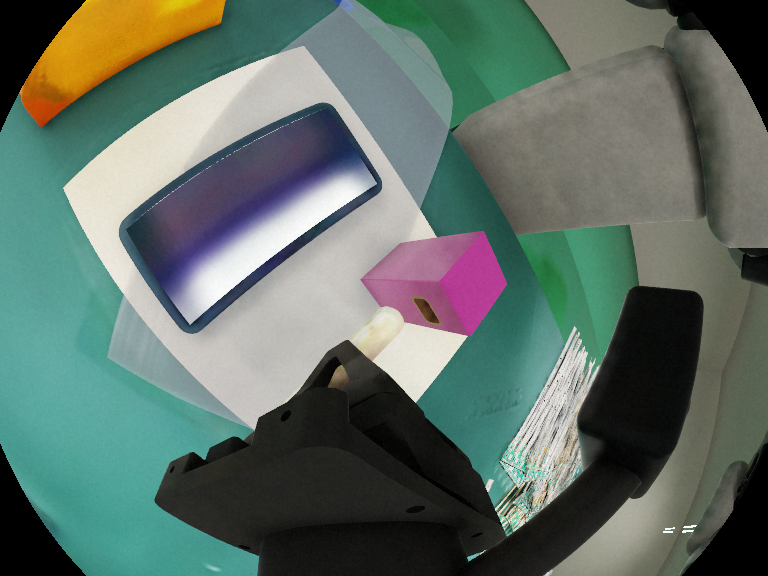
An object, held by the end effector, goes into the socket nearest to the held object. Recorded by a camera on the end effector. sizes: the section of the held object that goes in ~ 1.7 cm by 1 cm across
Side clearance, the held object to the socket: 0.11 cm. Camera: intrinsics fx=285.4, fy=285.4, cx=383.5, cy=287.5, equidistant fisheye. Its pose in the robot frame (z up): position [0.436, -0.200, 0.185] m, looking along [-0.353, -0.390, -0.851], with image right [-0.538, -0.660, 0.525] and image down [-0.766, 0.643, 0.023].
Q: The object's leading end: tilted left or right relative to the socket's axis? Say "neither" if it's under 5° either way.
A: neither

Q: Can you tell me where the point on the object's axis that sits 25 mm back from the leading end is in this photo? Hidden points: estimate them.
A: (366, 344)

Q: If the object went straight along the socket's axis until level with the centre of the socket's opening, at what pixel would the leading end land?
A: (412, 297)

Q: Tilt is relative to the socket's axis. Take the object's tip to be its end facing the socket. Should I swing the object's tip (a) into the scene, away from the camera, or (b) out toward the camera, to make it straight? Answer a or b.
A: a

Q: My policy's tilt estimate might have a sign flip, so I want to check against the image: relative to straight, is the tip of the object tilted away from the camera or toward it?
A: The tip is tilted toward the camera.

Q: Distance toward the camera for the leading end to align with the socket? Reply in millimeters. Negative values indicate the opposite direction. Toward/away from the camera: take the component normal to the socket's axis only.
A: 0

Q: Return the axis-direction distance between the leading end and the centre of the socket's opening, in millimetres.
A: 13 mm

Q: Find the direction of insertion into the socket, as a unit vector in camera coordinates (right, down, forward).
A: [0.66, -0.64, 0.39]

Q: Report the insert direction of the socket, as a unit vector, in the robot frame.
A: [0.00, -1.00, 0.00]

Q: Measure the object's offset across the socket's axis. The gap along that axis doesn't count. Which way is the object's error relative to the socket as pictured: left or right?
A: Left

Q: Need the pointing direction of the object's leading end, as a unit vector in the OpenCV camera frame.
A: [0.68, -0.65, 0.32]

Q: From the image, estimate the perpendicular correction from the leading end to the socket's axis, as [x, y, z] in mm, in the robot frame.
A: [-10.0, 0.0, 5.7]

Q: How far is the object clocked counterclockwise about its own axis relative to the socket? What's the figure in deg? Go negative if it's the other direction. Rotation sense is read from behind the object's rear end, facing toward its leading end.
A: -7

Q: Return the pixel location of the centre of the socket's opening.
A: (426, 311)

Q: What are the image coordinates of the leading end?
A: (397, 312)

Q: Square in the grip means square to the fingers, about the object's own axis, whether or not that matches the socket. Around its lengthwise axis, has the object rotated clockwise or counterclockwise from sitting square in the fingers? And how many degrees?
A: Clockwise, 7°
